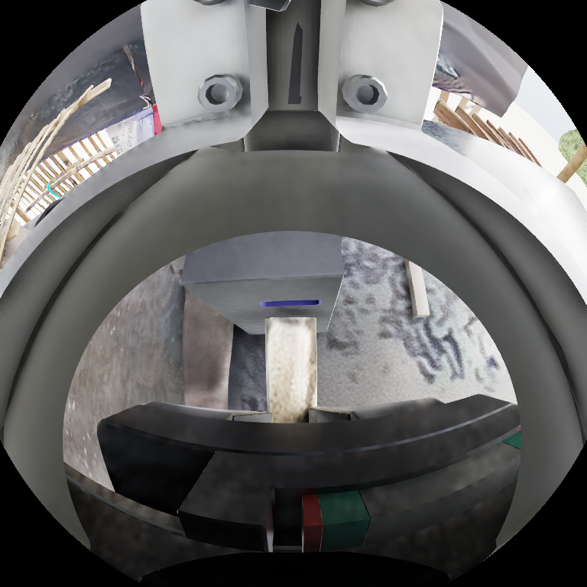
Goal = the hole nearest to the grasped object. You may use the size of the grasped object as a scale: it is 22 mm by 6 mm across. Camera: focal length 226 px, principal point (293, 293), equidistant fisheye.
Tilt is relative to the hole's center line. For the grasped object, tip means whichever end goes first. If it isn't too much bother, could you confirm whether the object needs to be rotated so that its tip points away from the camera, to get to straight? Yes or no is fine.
Yes
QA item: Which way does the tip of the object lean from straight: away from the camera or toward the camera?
The tip leans 12.8° toward the camera.
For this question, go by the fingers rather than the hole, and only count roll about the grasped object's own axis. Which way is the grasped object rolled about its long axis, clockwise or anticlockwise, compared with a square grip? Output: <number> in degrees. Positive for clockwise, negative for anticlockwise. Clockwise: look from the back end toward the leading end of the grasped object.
18.5
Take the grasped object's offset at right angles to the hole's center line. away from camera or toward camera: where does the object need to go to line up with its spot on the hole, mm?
toward camera, 8.4 mm
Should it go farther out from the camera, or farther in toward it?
Farther in toward the camera, 8.4 mm.
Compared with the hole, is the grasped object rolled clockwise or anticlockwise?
Clockwise
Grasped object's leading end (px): (291, 317)
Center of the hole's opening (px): (290, 303)
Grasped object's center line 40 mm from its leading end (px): (292, 406)
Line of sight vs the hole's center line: 71.9 deg
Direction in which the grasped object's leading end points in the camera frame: [-0.02, -0.99, 0.14]
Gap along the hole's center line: 3.8 mm
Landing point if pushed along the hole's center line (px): (290, 309)
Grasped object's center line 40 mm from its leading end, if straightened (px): (292, 412)
